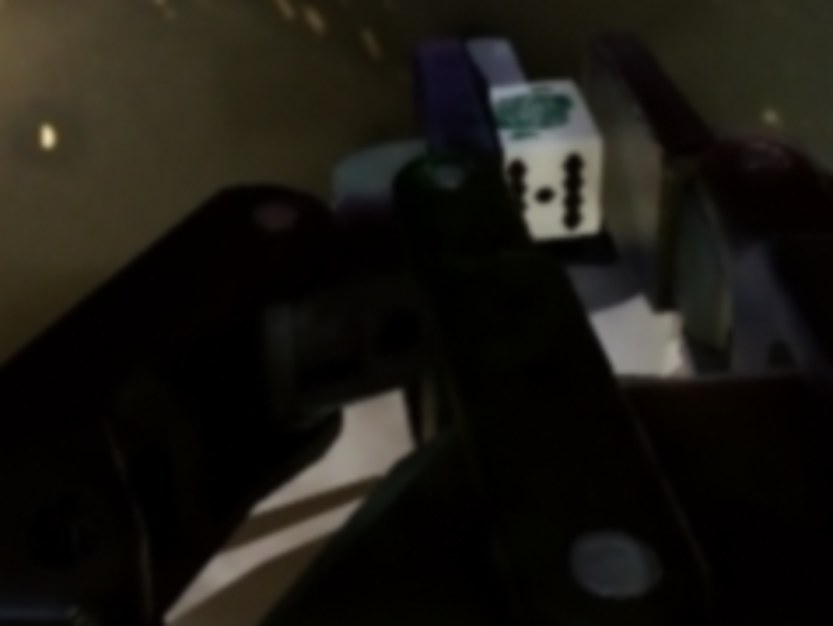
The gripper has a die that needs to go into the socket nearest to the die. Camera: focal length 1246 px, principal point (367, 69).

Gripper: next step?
Roll the die 4° clockwise, as seen from its rear end. Then slide it straight in.

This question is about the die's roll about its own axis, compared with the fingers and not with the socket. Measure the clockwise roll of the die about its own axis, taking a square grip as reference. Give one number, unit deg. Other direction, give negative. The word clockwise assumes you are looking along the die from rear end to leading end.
-3

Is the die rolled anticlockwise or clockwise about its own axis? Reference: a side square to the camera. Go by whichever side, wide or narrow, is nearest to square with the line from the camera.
Anticlockwise
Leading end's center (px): (531, 207)
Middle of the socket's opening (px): (532, 221)
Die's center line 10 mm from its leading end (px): (532, 148)
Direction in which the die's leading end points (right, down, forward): [0.05, 0.86, 0.51]
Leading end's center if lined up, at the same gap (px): (533, 207)
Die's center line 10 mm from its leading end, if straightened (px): (534, 148)
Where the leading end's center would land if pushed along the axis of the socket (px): (530, 220)
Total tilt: 1°
